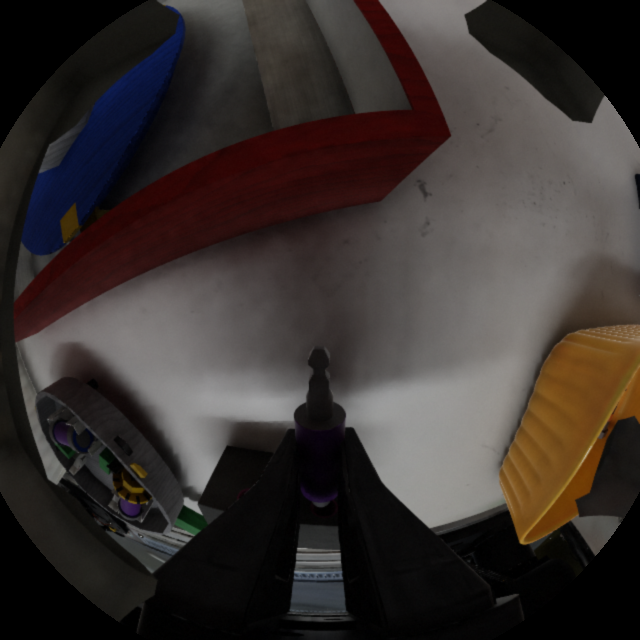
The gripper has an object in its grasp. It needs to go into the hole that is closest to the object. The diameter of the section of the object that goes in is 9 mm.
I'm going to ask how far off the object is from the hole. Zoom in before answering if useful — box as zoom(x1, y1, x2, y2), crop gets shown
zoom(280, 450, 380, 550)
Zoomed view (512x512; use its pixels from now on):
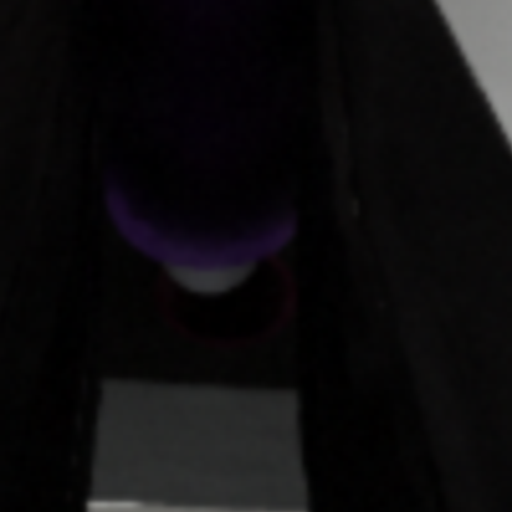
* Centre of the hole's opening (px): (226, 292)
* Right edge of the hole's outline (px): (286, 297)
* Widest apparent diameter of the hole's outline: 121 px
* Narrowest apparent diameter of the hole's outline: 93 px
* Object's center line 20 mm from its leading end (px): (208, 151)
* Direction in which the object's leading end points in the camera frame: [0.01, 0.96, 0.28]
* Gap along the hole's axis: 5 mm
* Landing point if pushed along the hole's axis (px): (207, 292)
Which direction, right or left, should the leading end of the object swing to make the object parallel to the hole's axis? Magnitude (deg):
3° left
